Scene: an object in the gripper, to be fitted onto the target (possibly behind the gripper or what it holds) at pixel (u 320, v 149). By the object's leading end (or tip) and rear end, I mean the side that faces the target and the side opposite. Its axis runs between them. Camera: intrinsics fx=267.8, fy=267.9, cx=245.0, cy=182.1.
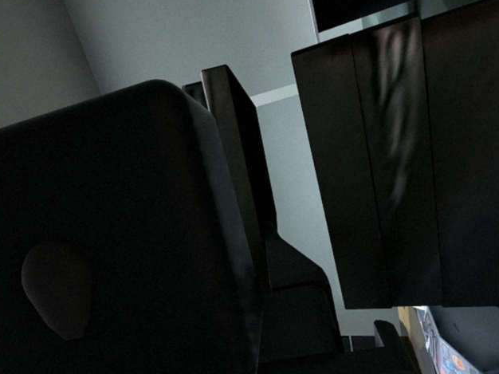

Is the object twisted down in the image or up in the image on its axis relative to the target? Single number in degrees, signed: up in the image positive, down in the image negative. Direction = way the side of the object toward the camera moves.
+6.8

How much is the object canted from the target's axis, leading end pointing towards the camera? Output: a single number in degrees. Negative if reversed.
-11.5

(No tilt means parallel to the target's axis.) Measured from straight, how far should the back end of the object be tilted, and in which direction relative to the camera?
11.5°, away from the camera

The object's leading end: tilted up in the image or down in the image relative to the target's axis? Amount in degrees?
Down, 0.6°

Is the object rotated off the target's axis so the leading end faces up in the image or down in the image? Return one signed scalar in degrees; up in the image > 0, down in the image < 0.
-0.6

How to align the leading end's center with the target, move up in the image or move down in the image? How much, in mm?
Up, 14.0 mm

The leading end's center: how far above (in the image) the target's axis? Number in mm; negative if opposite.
-14.0
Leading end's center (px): [264, 176]
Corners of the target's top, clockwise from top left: [289, 50], [308, 70], [331, 181], [346, 315]
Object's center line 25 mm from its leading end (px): [239, 180]
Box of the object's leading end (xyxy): [226, 61, 285, 343]
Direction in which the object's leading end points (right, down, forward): [0.97, -0.18, -0.13]
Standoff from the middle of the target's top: 55.9 mm
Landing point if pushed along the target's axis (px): [322, 164]
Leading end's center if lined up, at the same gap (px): [265, 161]
